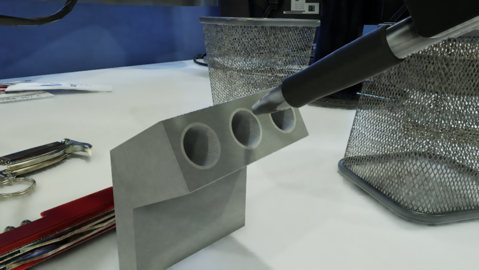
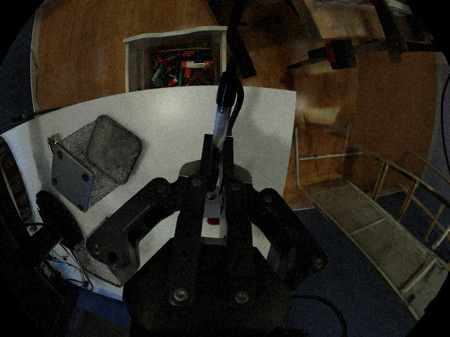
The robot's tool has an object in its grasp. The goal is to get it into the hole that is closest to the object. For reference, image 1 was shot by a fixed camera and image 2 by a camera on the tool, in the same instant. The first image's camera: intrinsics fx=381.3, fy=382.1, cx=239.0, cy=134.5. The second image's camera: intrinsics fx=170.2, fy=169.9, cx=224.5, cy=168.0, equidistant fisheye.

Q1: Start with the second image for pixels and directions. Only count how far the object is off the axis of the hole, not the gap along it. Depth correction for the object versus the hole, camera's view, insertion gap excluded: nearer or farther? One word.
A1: farther
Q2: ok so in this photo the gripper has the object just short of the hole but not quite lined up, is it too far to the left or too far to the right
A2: too far to the left
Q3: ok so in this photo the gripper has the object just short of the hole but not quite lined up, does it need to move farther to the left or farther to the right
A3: farther to the right
